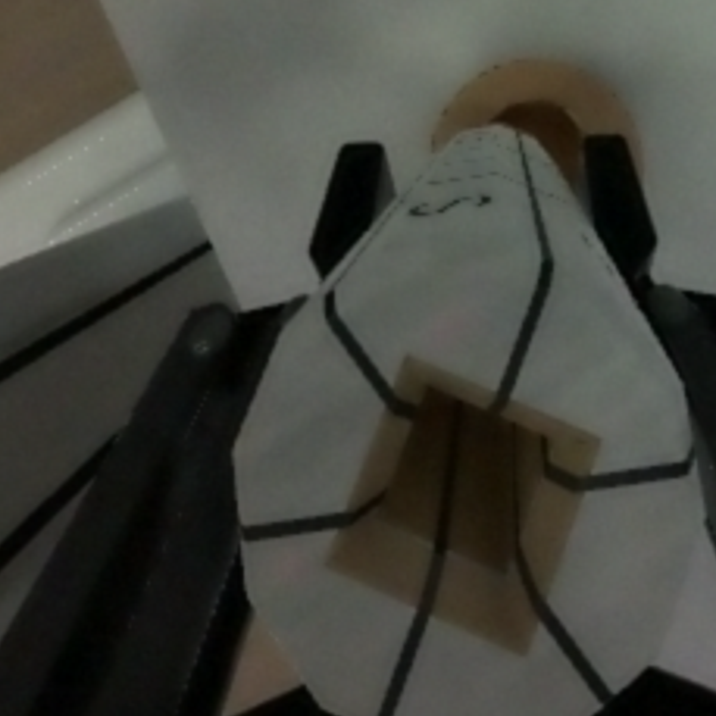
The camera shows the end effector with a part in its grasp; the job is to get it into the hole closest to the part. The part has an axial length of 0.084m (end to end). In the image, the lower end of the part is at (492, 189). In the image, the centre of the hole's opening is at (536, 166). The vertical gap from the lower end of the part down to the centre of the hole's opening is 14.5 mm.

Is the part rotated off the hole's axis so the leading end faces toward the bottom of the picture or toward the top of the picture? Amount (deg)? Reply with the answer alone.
0°
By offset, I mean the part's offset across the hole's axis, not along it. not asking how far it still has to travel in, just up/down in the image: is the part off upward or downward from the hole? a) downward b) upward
a
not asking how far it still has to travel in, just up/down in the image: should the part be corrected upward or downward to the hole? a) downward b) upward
b
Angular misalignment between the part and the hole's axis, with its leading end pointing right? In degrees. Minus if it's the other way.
1
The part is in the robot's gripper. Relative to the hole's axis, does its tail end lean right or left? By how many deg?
Left, 1°
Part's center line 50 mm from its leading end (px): (484, 278)
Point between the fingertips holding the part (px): (486, 183)
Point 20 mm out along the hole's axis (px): (544, 183)
